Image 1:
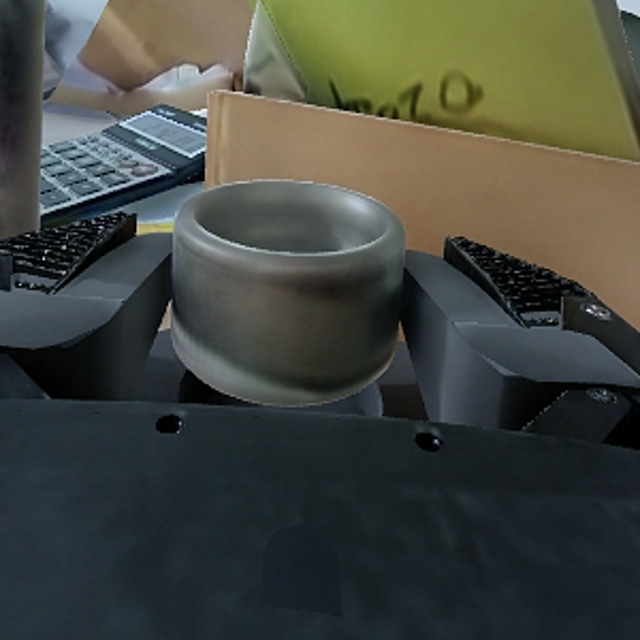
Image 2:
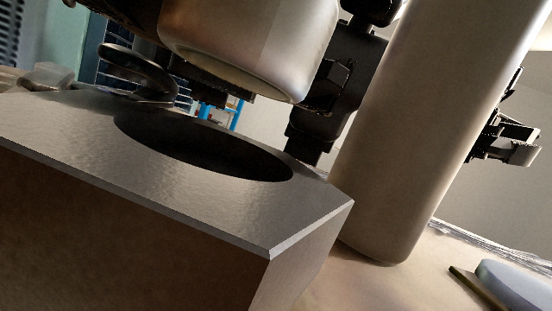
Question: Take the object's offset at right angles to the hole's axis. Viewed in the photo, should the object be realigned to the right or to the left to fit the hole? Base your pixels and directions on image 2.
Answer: Right
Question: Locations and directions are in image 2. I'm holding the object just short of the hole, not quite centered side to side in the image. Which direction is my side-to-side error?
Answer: Leftward.
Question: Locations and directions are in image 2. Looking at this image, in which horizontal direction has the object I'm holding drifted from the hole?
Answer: To the left.
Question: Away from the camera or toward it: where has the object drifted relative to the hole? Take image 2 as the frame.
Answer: Away from it
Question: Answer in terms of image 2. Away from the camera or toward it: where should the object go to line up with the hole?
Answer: Toward it
